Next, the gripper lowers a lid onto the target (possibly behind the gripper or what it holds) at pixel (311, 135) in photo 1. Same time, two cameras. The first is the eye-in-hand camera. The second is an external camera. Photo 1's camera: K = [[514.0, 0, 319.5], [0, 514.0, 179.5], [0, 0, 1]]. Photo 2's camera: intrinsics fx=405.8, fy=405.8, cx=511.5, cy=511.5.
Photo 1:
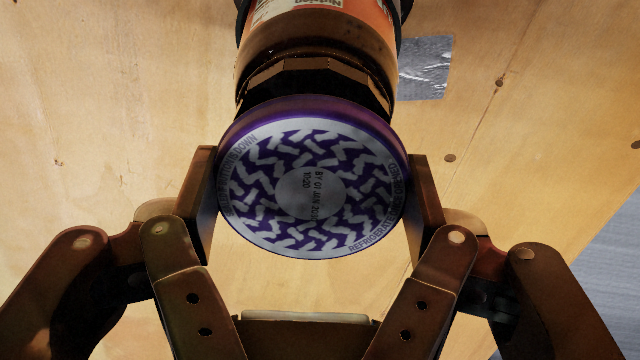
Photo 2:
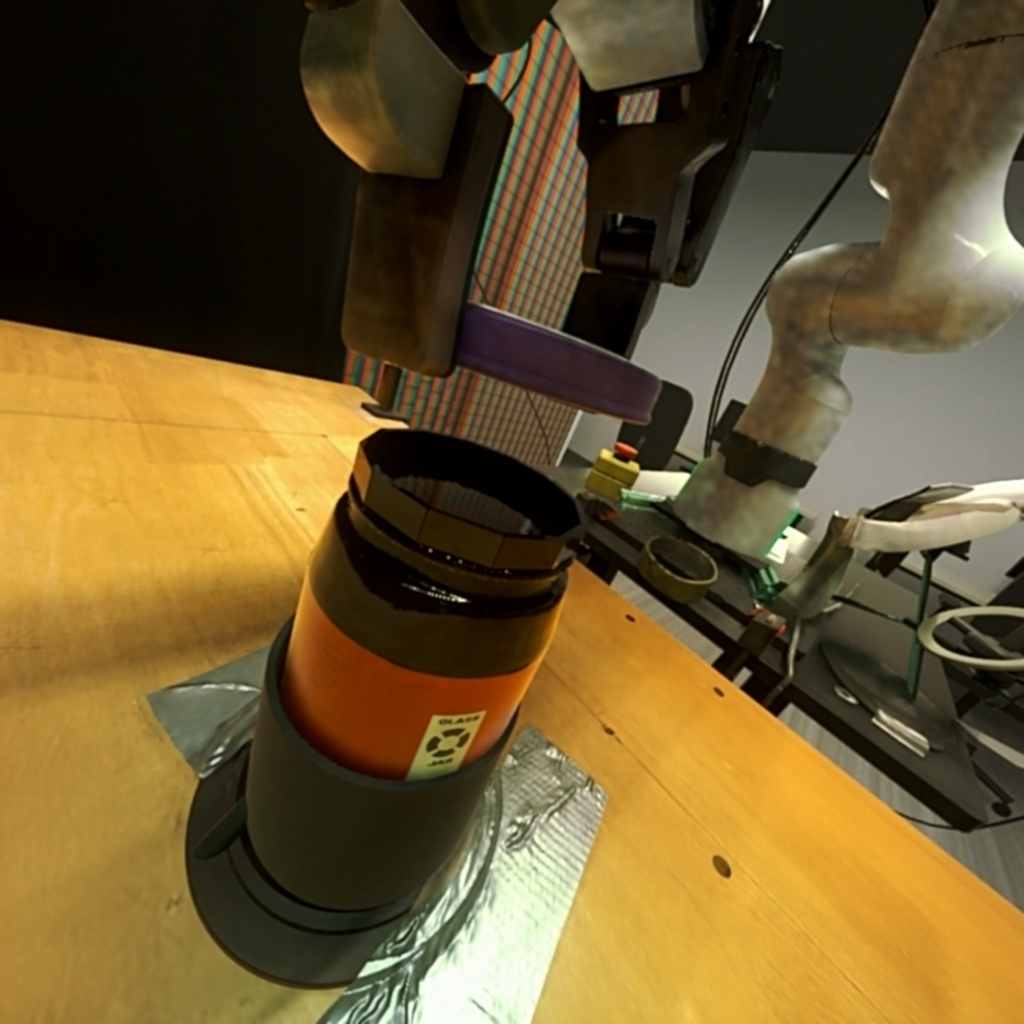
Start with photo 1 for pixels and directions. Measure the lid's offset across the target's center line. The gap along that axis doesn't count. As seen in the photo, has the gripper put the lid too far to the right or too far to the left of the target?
It has put it too far to the right.
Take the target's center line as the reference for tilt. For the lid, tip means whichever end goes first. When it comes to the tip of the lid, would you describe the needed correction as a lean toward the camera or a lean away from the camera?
Toward
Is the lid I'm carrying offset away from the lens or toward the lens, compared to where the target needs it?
It's offset toward the lens.
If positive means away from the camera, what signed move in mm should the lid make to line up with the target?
+2 mm
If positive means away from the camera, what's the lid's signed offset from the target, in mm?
-2 mm
